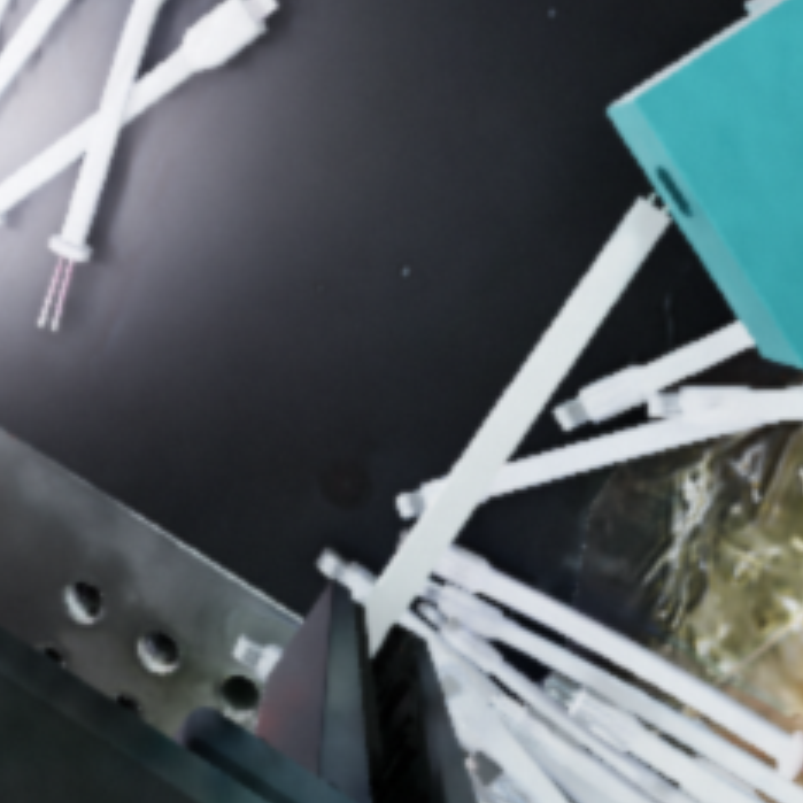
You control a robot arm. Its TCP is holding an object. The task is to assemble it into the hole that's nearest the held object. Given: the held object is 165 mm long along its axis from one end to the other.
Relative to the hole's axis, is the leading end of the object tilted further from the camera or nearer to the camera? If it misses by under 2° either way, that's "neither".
nearer

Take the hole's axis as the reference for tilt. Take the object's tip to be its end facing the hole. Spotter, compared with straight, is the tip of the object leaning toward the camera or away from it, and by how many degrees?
Toward the camera, 7°

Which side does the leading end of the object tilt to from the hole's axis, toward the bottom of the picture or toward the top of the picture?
up

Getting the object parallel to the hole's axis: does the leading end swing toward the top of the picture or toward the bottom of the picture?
down

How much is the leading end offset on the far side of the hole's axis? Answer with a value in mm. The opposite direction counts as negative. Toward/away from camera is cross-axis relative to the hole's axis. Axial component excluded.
-4.6

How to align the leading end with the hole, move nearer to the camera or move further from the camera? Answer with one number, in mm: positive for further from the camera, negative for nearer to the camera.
+4.6
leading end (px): (661, 198)
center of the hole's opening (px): (674, 192)
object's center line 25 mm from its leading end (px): (583, 318)
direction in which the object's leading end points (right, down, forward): [0.56, -0.83, 0.08]
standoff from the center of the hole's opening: 4.0 mm
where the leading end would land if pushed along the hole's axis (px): (680, 186)
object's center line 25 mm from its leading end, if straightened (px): (544, 277)
